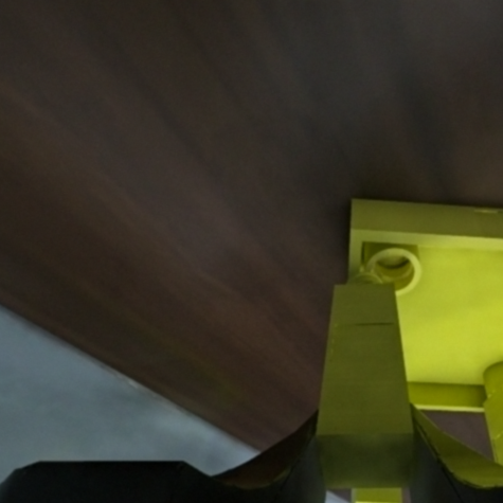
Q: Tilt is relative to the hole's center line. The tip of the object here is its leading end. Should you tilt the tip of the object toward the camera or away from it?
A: toward
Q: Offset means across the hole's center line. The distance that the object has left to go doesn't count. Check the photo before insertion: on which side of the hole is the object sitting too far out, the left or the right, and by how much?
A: The left, 15.8 mm
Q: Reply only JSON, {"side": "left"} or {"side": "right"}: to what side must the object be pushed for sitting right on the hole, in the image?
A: {"side": "right"}
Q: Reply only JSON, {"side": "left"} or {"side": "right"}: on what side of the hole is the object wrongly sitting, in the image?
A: {"side": "left"}
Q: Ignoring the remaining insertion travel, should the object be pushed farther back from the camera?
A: No.
